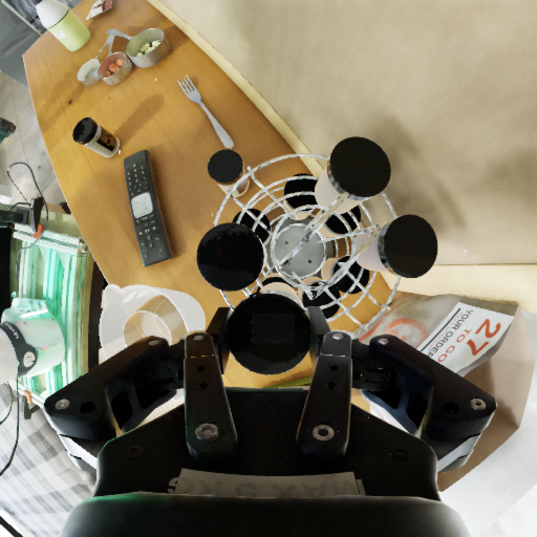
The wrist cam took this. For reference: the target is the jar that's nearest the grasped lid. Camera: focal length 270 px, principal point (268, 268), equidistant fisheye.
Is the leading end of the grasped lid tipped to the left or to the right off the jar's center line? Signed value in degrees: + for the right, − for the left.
0
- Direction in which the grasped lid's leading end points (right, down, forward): [0.04, -0.04, 1.00]
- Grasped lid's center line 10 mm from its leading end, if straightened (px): (268, 334)
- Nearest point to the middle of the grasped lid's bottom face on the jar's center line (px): (277, 337)
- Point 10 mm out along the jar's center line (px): (277, 323)
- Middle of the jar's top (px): (277, 320)
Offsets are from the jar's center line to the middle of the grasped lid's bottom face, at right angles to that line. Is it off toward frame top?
Yes
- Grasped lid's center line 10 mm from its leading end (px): (268, 334)
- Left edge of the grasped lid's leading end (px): (229, 329)
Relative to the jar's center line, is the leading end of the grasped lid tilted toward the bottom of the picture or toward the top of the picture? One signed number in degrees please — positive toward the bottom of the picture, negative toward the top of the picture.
0
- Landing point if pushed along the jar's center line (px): (270, 314)
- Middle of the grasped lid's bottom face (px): (269, 329)
